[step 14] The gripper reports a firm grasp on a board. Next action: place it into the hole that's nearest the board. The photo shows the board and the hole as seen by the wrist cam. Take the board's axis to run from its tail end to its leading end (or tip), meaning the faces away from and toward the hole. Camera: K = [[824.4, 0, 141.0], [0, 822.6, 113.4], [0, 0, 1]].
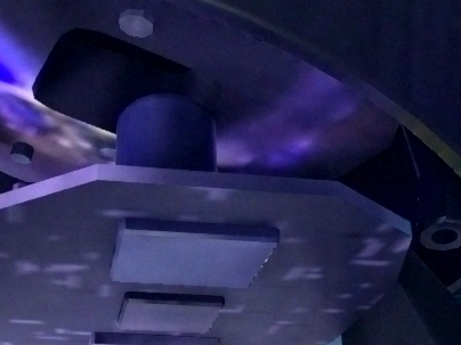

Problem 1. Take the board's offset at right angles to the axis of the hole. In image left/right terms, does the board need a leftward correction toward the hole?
Yes
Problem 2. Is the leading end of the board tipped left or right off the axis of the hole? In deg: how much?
left, 11°
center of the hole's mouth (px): (123, 93)
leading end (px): (165, 114)
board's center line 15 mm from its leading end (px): (165, 228)
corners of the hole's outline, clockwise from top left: (69, 18), (237, 87), (167, 154), (23, 99)
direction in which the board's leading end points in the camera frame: [0.02, -0.86, 0.51]
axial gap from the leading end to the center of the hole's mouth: 1.8 mm
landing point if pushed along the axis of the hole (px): (168, 102)
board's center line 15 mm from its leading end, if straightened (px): (140, 225)
